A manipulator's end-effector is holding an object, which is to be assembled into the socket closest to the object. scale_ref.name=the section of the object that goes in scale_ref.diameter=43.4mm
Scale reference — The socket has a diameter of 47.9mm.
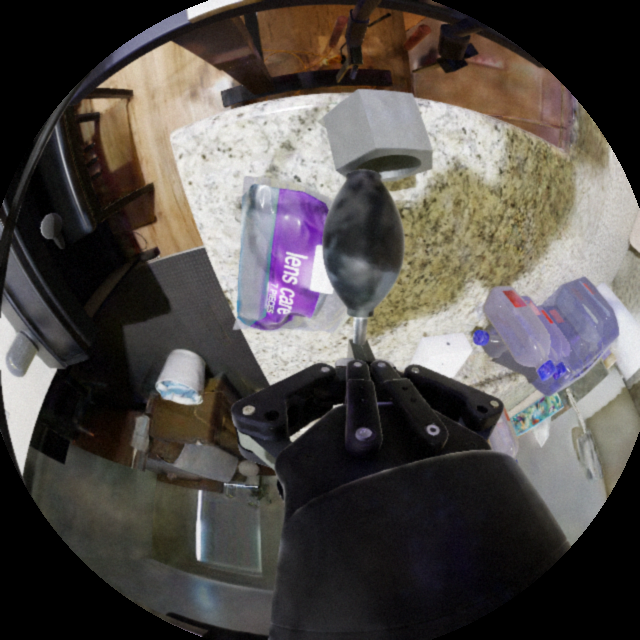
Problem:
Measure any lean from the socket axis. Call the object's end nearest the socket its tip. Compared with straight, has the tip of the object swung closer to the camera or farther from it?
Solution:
farther

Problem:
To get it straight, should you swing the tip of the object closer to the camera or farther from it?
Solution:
closer

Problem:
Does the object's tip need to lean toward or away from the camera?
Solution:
It needs to lean toward the camera.

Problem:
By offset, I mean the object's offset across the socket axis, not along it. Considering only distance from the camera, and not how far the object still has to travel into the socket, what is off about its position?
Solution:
It is too close to the camera

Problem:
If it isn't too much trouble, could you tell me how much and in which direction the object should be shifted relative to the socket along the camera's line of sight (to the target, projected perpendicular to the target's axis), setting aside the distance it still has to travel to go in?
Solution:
7 mm away from the camera

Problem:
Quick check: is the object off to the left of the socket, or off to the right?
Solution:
It's off to the left.

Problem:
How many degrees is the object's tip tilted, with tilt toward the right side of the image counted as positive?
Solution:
10°

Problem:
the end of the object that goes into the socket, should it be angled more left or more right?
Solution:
left

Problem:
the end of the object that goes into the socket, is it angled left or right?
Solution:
right
